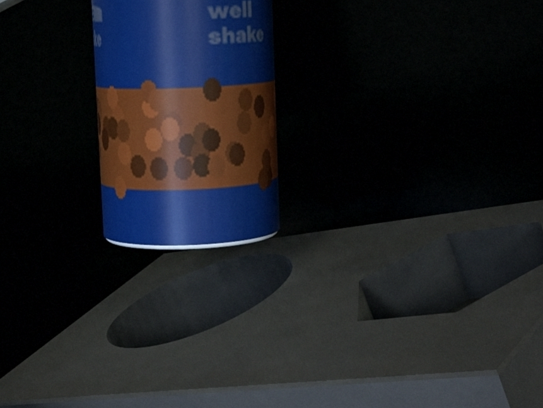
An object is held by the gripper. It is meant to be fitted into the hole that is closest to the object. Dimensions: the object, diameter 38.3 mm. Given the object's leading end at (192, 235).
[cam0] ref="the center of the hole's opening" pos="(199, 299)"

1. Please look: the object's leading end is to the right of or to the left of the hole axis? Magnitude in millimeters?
Right, 3.9 mm

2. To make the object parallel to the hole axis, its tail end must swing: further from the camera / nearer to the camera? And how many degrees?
Nearer, 5 degrees

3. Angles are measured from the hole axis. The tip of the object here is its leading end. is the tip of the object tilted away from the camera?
no

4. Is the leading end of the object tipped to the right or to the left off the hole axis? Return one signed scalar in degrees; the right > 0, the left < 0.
-20

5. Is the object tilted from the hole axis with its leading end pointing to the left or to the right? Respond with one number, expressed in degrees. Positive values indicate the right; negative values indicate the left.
-20

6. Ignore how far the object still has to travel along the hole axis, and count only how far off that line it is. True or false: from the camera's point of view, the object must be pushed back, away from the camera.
True

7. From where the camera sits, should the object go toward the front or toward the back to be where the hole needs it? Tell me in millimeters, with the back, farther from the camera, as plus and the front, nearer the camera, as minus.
+1.9 mm

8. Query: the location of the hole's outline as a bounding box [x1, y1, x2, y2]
[106, 253, 292, 348]

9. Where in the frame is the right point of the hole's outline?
(291, 261)

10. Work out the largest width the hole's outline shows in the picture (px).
200 px

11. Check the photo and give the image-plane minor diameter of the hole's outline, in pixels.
59 px

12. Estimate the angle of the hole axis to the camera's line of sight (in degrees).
73 degrees

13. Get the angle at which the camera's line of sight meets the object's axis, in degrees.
81 degrees

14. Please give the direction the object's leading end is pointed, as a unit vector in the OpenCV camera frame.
[0.03, 0.99, 0.16]

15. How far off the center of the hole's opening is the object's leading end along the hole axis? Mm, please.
14.7 mm

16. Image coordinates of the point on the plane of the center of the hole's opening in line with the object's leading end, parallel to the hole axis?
(216, 294)

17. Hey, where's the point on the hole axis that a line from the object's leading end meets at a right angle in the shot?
(174, 240)
